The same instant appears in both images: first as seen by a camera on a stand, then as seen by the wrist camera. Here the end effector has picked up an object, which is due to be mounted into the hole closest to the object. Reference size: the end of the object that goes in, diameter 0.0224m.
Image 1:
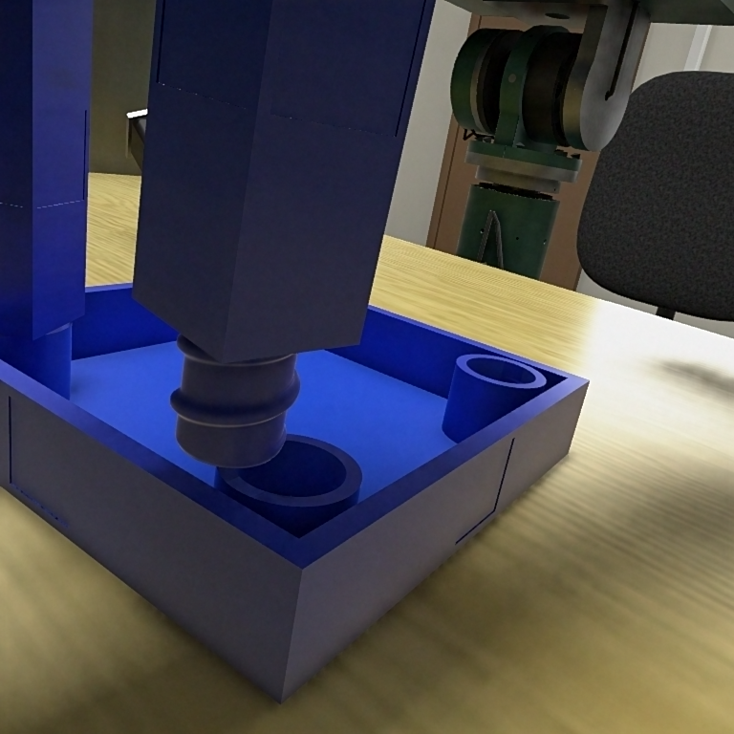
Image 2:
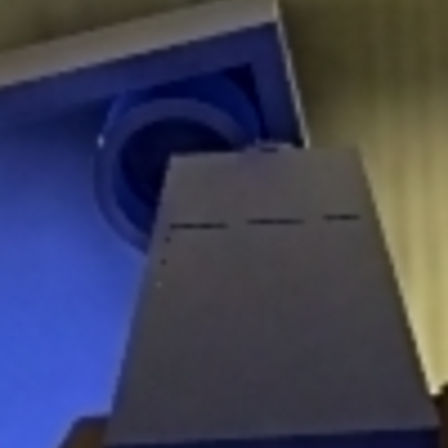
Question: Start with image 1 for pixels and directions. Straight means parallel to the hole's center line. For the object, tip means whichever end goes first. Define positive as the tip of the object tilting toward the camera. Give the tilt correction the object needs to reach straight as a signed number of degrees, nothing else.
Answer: 3
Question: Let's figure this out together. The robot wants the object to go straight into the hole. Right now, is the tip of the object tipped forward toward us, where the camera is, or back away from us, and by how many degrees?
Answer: Back away from us, 3 degrees.
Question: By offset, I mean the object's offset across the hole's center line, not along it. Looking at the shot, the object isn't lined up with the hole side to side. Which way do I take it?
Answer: Right
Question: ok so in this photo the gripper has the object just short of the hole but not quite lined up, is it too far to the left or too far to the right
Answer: too far to the left
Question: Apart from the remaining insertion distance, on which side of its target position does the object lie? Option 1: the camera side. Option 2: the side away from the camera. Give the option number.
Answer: 1
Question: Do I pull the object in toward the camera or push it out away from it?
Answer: Push it out away from the camera, 10.4 mm.
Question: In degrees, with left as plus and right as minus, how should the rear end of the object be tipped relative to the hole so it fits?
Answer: +2°
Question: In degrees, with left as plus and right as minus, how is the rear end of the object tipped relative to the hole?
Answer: -2°
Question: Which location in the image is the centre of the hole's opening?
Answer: (290, 466)
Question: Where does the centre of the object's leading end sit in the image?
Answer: (229, 441)
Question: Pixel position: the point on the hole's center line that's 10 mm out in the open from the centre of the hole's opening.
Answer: (296, 424)
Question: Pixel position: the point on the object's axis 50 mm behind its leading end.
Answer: (269, 181)
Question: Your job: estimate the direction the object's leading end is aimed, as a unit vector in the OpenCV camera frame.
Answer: [-0.21, 0.91, 0.37]
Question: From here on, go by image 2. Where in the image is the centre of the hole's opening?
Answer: (177, 181)
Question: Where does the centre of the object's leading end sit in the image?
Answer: (267, 195)
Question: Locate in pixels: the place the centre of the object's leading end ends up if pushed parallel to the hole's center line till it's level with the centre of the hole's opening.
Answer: (267, 177)
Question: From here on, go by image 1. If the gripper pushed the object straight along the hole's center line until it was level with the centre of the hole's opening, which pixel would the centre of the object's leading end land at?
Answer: (224, 485)
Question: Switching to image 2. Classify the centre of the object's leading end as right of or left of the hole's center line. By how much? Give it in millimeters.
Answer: Right, 16.5 mm
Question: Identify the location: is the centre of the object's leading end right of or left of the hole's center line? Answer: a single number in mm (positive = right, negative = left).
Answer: 16.5
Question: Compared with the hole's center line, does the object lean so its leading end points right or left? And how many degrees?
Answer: Right, 1°
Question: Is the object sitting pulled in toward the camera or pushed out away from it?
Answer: Pulled in toward the camera, 1.9 mm.
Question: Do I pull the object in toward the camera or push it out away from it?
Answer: Push it out away from the camera, 1.9 mm.
